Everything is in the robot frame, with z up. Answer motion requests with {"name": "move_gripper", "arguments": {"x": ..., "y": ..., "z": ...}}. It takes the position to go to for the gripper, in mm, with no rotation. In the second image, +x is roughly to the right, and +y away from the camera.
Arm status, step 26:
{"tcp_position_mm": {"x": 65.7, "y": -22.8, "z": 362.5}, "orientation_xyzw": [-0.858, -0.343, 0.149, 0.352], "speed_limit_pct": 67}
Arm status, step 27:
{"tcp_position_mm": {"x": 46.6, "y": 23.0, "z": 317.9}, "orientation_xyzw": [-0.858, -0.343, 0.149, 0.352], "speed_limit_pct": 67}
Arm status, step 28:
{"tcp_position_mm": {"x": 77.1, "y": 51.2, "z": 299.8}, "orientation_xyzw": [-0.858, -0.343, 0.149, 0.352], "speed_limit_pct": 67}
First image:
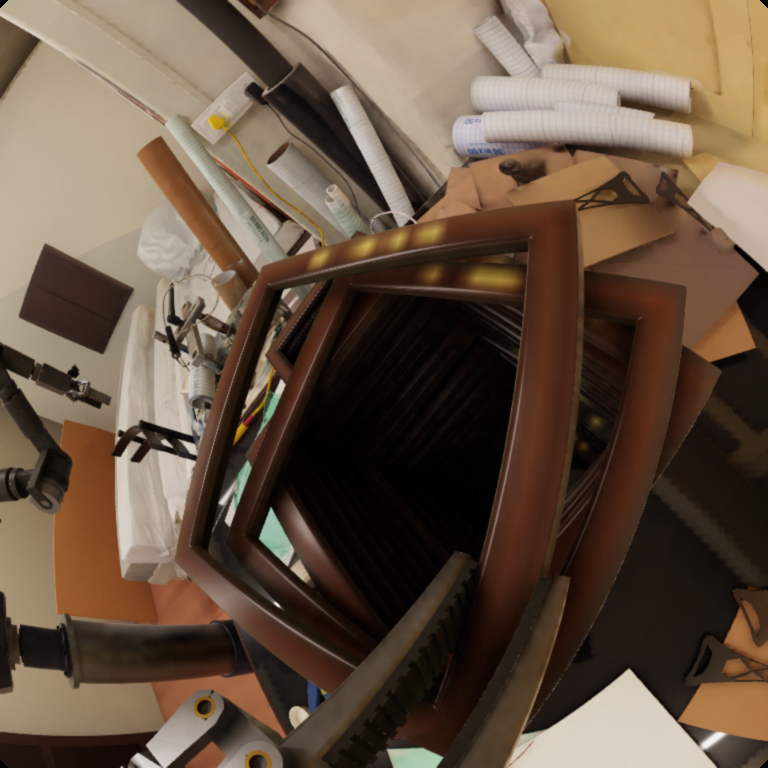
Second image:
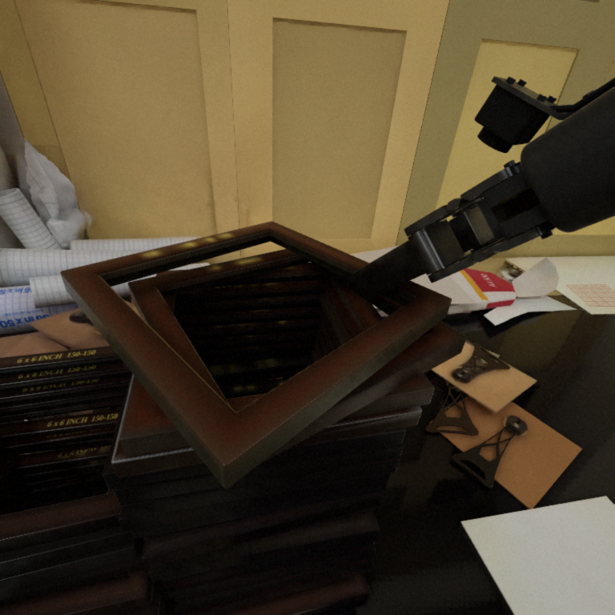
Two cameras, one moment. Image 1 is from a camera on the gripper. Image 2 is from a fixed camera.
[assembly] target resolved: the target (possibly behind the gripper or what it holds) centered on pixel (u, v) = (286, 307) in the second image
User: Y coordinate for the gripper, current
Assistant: 51.2
